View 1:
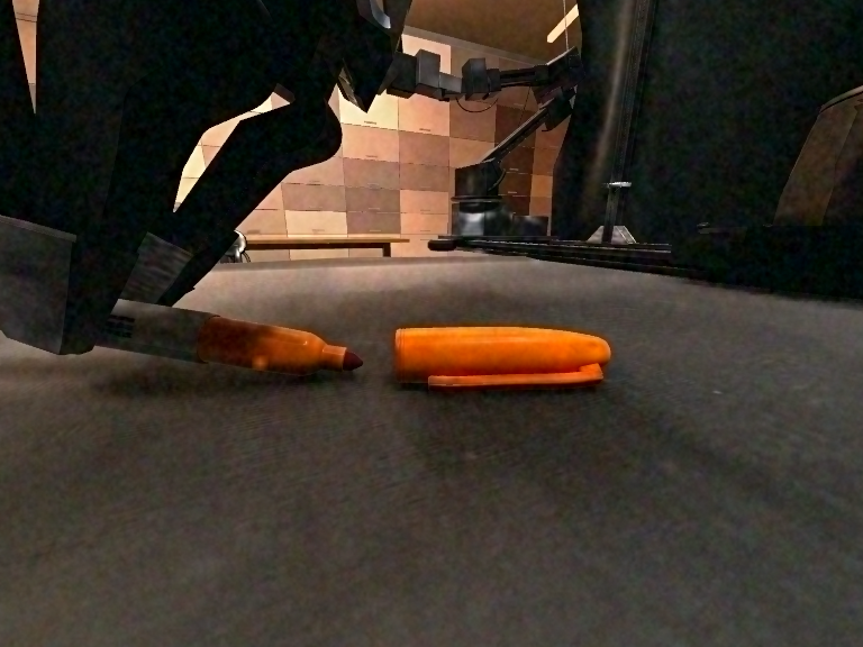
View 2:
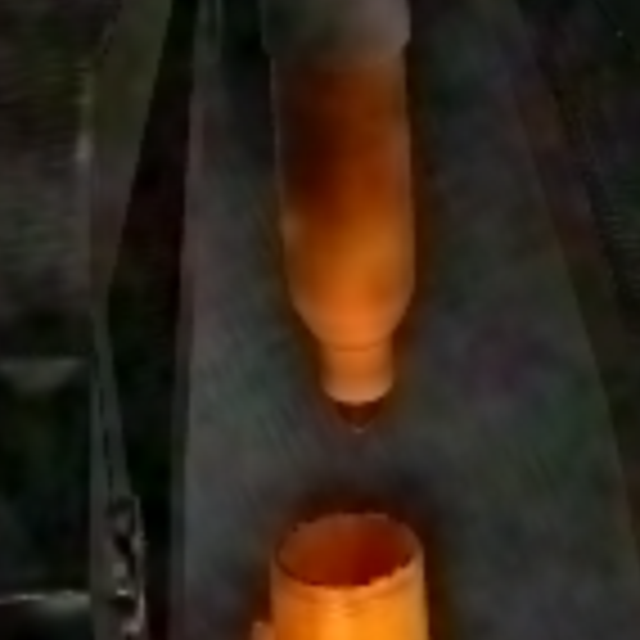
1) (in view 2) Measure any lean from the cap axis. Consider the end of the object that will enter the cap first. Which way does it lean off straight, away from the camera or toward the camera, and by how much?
Away from the camera, 11°

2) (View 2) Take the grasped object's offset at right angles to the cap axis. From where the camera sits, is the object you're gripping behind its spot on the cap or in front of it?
Behind

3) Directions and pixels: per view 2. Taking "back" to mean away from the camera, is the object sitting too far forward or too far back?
too far back

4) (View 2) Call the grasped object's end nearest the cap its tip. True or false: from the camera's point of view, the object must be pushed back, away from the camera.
False

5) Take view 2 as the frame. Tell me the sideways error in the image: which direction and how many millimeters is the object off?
Right, 1.9 mm

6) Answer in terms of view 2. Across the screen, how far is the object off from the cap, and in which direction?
1.9 mm to the right
